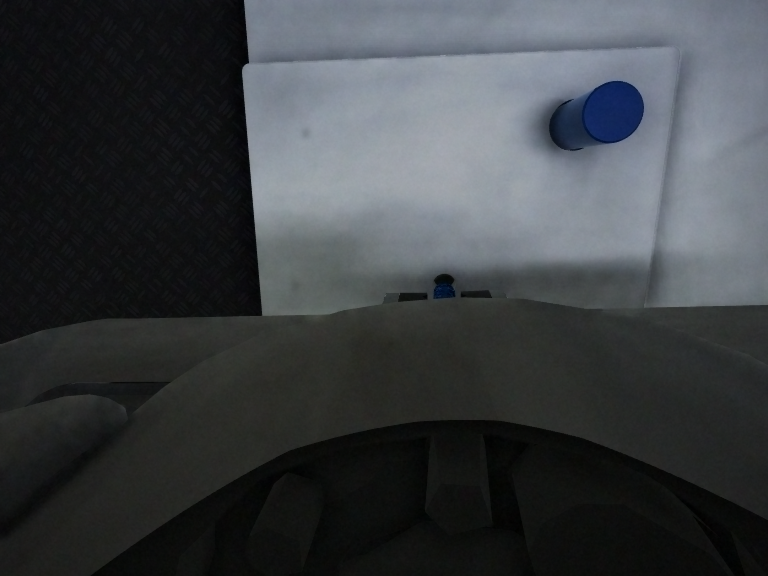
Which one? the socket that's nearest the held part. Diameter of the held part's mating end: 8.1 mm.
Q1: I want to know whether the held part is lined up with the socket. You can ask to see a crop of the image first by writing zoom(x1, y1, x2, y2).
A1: zoom(390, 220, 490, 320)
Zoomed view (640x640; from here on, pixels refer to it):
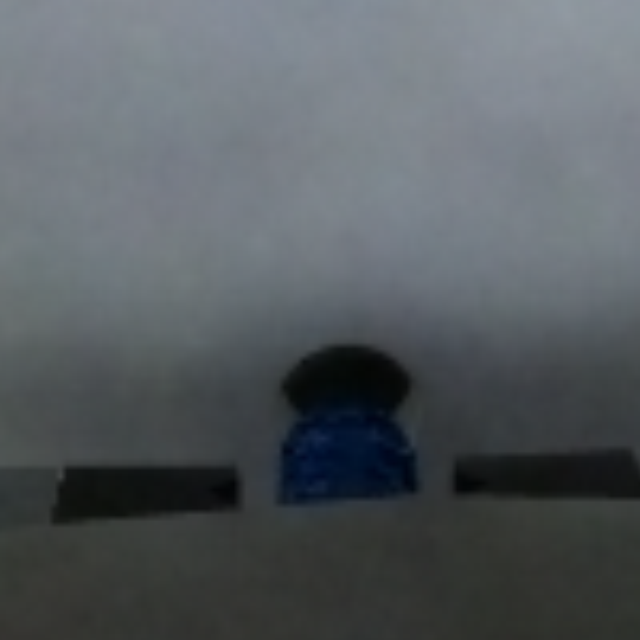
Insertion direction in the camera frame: [0.12, -0.25, 0.96]

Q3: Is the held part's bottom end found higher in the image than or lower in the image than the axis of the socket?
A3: Lower

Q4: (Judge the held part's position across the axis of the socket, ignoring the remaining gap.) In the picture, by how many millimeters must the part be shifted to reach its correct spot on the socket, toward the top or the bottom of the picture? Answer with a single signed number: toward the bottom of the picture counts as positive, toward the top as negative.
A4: -2 mm

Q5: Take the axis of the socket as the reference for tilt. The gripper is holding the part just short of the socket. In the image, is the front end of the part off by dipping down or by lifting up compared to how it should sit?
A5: up

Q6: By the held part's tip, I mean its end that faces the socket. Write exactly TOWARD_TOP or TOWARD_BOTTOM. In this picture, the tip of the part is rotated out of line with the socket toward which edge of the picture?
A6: TOWARD_TOP
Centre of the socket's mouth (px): (347, 417)
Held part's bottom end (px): (347, 462)
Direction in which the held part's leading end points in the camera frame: [0.11, -0.43, 0.90]
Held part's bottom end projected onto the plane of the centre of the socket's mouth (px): (347, 446)
